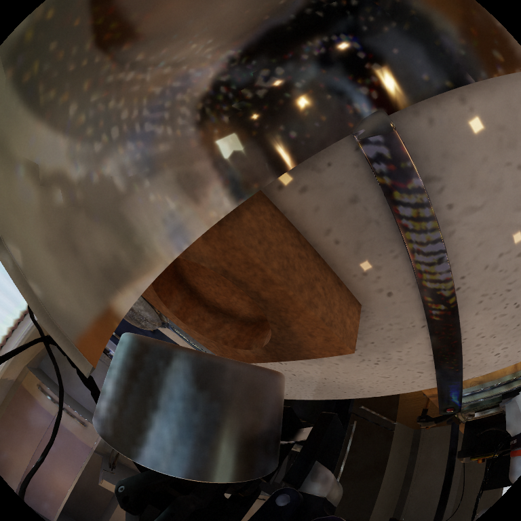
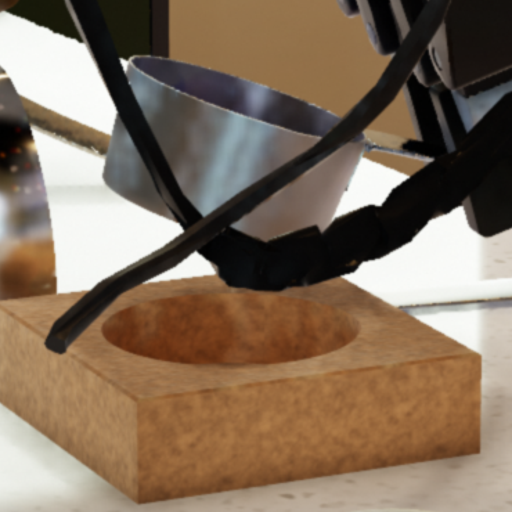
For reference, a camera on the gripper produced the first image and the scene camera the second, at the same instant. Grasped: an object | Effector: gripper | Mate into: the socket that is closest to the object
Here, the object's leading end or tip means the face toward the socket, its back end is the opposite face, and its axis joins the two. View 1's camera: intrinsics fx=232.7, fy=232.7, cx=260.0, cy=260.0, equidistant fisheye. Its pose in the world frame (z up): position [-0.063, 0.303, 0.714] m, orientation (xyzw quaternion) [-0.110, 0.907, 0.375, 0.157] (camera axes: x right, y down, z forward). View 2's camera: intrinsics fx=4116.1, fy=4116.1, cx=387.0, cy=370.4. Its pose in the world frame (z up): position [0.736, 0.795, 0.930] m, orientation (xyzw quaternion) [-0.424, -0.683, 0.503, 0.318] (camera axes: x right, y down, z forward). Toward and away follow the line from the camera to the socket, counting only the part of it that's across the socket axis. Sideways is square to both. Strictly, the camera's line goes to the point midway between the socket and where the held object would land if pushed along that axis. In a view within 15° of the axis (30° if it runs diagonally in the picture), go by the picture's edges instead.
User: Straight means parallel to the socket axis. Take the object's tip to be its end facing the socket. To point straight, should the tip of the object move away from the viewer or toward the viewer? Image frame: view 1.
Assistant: away
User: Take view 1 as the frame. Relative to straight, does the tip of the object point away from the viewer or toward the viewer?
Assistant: toward
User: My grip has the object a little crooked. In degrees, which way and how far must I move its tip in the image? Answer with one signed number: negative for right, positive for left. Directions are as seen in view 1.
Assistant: -16°
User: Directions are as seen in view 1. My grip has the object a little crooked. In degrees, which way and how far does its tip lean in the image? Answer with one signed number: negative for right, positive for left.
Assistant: 16°
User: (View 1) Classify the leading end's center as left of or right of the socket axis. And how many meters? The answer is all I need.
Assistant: 0.008 m right
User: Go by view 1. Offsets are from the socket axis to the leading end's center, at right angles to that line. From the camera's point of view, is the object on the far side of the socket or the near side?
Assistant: The near side
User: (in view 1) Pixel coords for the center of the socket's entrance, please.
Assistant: [205, 311]
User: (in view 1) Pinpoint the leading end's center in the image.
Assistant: [202, 358]
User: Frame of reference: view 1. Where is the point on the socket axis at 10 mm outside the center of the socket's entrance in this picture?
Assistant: [193, 330]
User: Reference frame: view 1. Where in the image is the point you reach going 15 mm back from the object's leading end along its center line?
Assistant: [192, 404]
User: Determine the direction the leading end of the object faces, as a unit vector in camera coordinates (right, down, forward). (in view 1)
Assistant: [0.17, -0.85, 0.51]
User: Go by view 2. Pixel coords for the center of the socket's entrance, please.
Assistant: [231, 328]
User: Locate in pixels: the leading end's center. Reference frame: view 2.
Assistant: [210, 214]
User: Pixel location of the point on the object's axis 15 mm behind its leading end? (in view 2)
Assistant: [231, 151]
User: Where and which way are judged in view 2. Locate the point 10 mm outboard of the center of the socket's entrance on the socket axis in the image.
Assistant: [231, 284]
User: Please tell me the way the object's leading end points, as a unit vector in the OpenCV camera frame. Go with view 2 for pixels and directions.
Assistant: [-0.32, 0.93, 0.19]
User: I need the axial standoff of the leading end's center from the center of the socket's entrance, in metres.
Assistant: 0.021
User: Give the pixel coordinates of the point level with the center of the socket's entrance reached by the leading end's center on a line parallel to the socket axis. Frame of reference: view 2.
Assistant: [210, 307]
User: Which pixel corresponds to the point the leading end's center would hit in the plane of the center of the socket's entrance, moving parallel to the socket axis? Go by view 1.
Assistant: [232, 307]
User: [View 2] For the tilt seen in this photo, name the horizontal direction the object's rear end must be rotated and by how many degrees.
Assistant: Left, 18°
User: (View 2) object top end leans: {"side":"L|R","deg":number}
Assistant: {"side":"R","deg":18}
